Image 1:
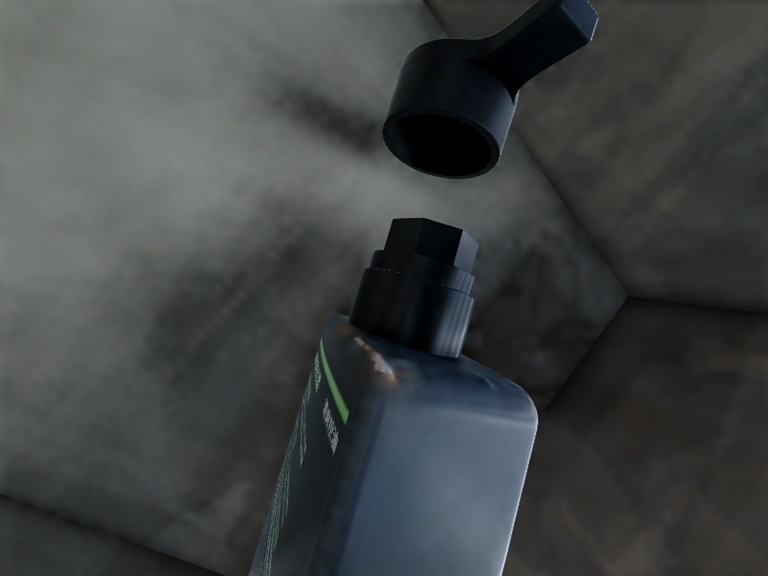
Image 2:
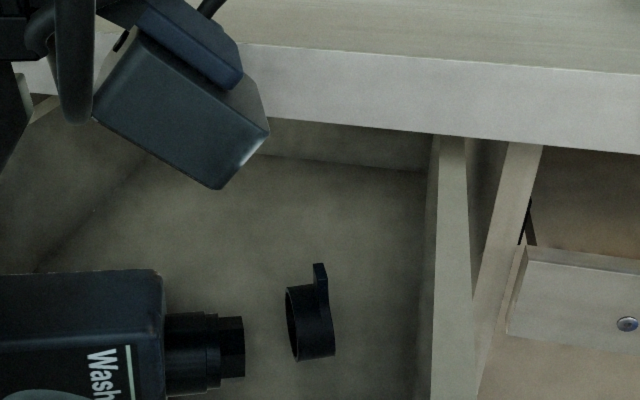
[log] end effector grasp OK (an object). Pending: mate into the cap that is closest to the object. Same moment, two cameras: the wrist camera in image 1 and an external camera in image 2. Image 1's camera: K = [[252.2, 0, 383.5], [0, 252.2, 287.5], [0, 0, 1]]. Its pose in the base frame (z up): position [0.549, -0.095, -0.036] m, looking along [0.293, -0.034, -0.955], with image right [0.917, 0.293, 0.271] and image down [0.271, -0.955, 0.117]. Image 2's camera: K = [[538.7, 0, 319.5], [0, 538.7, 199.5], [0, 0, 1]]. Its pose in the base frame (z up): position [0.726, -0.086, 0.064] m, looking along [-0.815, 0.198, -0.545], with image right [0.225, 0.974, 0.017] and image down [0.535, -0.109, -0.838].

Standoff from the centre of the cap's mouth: 20.7 mm
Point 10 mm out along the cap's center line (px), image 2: (266, 328)

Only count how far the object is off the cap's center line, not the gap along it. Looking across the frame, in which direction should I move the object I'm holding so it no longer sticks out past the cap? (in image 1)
To the left.

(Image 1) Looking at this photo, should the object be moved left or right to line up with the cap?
It should be moved left.
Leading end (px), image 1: (431, 236)
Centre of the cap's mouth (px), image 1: (438, 150)
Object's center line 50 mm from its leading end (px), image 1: (380, 414)

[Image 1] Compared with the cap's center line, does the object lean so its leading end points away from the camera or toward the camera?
Away

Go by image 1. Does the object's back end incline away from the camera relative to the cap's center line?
No
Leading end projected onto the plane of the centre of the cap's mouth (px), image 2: (294, 339)
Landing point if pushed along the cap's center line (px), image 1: (454, 163)
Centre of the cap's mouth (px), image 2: (291, 324)
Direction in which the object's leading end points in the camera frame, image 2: [0.97, -0.02, 0.23]
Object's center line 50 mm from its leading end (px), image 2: (107, 359)
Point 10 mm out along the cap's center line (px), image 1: (426, 188)

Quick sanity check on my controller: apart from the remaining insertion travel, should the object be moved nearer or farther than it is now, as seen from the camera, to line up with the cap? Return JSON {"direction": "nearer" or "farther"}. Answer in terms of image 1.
{"direction": "nearer"}

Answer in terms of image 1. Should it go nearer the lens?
Yes
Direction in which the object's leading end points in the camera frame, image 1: [0.28, -0.96, 0.06]

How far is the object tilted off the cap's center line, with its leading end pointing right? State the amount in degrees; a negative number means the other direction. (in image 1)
-1
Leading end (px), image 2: (242, 348)

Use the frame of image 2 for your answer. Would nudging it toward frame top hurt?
No

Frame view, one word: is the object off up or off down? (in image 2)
down
